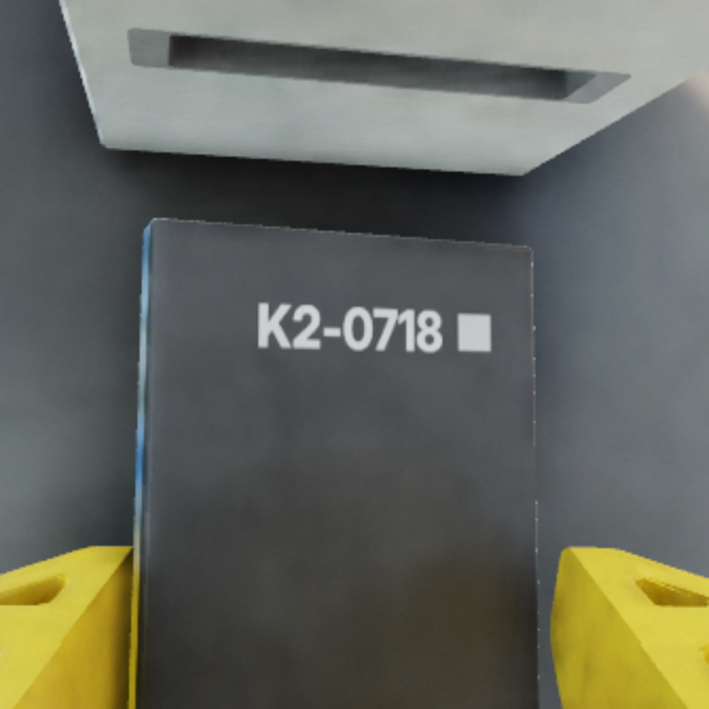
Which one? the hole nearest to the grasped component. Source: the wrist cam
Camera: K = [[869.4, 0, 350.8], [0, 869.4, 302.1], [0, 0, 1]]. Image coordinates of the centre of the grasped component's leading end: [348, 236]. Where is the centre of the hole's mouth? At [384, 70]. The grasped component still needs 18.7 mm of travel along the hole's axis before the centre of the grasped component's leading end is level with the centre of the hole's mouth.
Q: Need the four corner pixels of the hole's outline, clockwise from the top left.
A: [167, 33], [600, 73], [563, 99], [167, 66]

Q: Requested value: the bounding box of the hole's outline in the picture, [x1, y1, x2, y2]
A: [167, 33, 600, 99]

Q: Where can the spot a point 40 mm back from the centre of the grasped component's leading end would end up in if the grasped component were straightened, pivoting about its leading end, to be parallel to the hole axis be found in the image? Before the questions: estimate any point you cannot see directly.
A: [343, 604]

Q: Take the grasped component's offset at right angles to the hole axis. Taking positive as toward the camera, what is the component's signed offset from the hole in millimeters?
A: -1.5 mm

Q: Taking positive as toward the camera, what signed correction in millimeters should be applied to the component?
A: +1.5 mm

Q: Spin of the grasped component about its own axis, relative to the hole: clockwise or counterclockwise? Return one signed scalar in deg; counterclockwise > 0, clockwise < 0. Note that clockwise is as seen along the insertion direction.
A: -9.1

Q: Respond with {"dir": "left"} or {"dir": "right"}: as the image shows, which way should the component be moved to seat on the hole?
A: {"dir": "right"}

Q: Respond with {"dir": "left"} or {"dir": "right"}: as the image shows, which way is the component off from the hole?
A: {"dir": "left"}

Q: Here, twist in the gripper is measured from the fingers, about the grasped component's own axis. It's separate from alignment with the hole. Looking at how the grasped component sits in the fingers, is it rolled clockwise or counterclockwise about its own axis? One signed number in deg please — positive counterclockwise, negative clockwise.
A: -20.8
